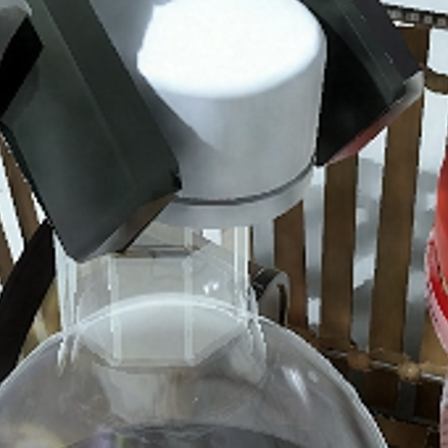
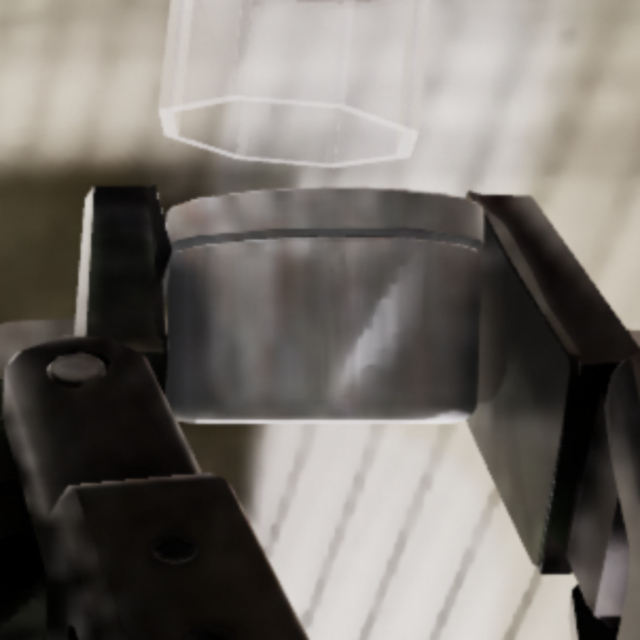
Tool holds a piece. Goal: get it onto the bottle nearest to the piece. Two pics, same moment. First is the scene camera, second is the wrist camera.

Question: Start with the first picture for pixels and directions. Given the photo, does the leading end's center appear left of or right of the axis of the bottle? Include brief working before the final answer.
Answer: Leading end at (188, 156), bottle at (152, 203)
Gap along the axis ≈ 6.7 mm
Pushed straight on, it lands at (189, 197)
Its miss has a component of 37.8 px right
Scale that way ≈ 7.71 px/mm
Offset = 37.8 / 7.71 = 4.9 mm
=> right
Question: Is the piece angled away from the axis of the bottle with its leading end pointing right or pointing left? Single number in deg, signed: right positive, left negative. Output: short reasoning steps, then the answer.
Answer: Leading end at (188, 156)
20 mm back along its center line: (204, 21)
If it were straight, that would be at (183, 23)
The difference has a component of 21.1 px right
At about 8.24 px/mm, that's 21.1 / 8.24 = 2.6 mm
Its tail end leans asin(2.6 / 20) = 7° that way, so its leading end points left
=> -7
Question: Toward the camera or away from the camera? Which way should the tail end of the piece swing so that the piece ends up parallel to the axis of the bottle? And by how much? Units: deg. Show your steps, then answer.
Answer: Leading end at (188, 156)
20 mm back along its center line: (204, 21)
If it were straight, that would be at (183, 23)
The difference has a component of 2.6 px away from the camera
At about 4.37 px/mm, that's 2.6 / 4.37 = 0.6 mm
Its tail end leans asin(0.6 / 20) = 2° that way, so its leading end points toward the camera
=> toward, 2°
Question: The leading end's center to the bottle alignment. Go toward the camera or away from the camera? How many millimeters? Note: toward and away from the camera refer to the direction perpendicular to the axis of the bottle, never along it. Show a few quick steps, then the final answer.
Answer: The first picture: leading end at (188, 156), bottle at (152, 203)
The second picture: leading end at (321, 211), bottle at (286, 135)
Let g be the gap along the axis, d the offset away from the first picture's camera, and s the offset to the right in the first picture
s ≈ 4.9 mm
In the first picture it looks 5.8 mm out along the axis: 0.79 g + 0.62 d - 0.01 s = 5.8
In the second picture it looks 7.2 mm out along the axis: 0.97 g - 0.19 d + 0.17 s = 7.2
Solving: g = 6.7 mm, d = 0.9 mm
=> toward, 0.9 mm
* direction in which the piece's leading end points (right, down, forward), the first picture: [-0.07, 0.85, 0.52]
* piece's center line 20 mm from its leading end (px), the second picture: (325, 415)
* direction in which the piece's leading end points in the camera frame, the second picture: [0.00, -0.99, 0.14]
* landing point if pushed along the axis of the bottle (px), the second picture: (328, 146)
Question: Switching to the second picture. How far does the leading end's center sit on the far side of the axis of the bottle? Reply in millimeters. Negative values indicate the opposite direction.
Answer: 2.7
